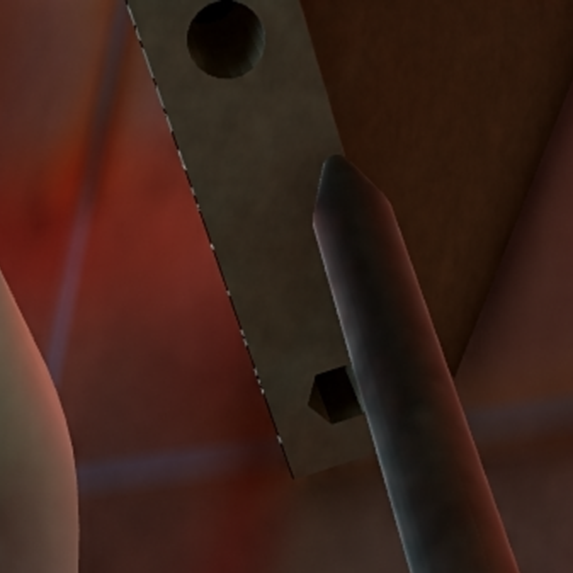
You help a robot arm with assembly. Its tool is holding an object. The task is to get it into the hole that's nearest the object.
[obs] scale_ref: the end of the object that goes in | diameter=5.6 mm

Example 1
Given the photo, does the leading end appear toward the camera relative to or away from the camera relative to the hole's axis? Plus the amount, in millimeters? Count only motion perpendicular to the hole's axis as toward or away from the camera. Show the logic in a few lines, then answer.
Leading end at (337, 167), hole at (226, 40)
Gap along the axis ≈ 23.5 mm
Pushed straight in, it lands at (284, 61)
Its miss has a component of 44.0 px away from the camera
Scale that way ≈ 12.4 px/mm
Offset = 44.0 / 12.4 = 3.5 mm
Answer: 3.5 mm away
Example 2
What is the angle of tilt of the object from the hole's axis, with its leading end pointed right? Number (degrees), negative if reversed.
+5
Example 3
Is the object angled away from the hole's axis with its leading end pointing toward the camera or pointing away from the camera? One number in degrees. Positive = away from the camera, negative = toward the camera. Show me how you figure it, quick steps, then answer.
Leading end at (337, 167)
30 mm back along its center line: (402, 394)
If it were straight, that would be at (427, 351)
The difference has a component of 30.3 px away from the camera
At about 14.69 px/mm, that's 30.3 / 14.69 = 2.1 mm
Its tail end leans asin(2.1 / 30) = 4° that way, so its leading end points toward the camera
Answer: -4
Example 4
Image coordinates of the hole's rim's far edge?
(243, 75)
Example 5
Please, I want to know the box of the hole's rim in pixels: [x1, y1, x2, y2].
[187, 0, 265, 78]
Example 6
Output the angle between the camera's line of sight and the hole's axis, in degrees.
19
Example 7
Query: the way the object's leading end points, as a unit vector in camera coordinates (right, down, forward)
[-0.21, -0.66, 0.73]
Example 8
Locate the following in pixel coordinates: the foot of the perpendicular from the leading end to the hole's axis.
(271, 144)
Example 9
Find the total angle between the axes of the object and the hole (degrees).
6
